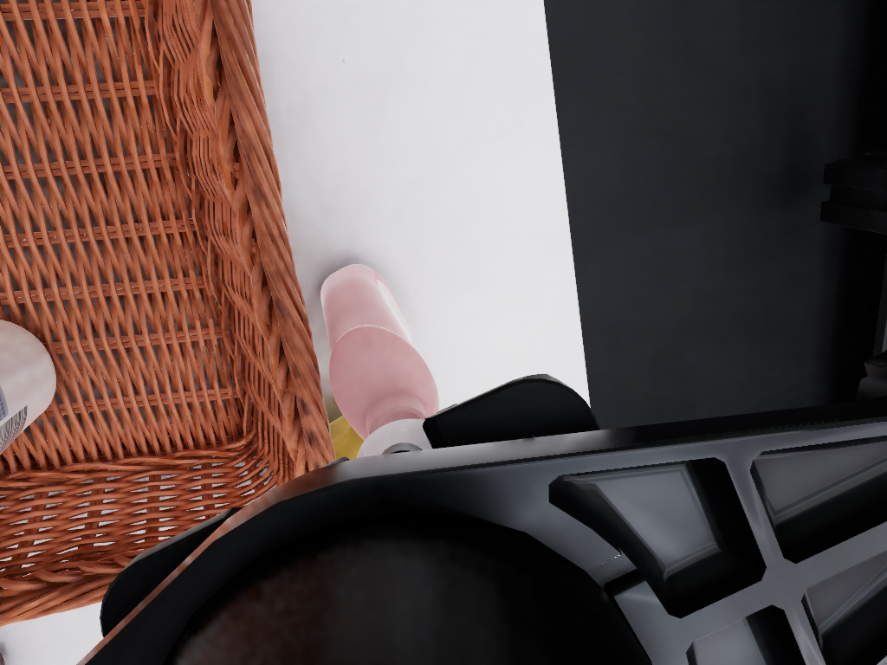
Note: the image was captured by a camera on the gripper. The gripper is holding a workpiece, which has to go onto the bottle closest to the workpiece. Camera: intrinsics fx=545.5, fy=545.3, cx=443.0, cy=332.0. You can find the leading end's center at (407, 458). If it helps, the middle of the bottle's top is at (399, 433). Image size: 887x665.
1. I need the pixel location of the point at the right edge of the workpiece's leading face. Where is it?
(455, 446)
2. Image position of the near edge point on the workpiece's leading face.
(395, 419)
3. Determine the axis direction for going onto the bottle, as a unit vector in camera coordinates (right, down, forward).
[-0.22, -0.36, 0.91]
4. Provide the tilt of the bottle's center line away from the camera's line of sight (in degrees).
32
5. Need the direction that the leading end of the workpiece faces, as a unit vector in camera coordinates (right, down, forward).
[-0.17, -0.43, 0.88]
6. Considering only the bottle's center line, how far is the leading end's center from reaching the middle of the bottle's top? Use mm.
15 mm
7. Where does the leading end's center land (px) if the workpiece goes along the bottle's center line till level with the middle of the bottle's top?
(399, 431)
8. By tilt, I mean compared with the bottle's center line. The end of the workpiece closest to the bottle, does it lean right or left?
It leans right.
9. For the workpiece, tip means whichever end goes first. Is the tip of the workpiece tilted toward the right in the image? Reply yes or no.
yes
